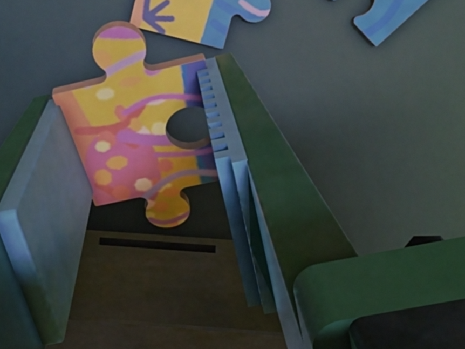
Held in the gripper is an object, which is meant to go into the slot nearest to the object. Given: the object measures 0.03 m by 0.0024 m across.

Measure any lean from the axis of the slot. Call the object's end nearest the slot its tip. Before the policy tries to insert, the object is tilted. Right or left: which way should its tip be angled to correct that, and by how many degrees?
Left, 14.6 degrees
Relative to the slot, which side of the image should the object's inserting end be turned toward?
Left
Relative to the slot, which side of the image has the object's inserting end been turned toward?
Right
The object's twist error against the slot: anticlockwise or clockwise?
The twist error is anticlockwise.
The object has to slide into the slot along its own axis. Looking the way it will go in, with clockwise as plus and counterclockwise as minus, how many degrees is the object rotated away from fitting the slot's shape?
-6.2°
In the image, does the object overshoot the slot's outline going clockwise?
No.
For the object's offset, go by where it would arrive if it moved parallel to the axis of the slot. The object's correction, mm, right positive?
-3.4 mm
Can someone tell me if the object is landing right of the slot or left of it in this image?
It's landing right of it.
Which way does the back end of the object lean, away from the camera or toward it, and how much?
Toward the camera, 7.7 degrees.
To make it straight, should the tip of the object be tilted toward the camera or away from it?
The tip should be tilted 7.7° toward the camera.
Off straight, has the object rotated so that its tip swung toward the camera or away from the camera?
Away from the camera
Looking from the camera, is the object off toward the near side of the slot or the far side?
Near side
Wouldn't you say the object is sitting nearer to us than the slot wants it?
Yes
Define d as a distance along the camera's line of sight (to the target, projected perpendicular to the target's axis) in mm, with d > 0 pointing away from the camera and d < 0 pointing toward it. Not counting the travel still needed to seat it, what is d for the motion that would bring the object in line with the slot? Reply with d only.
13.8
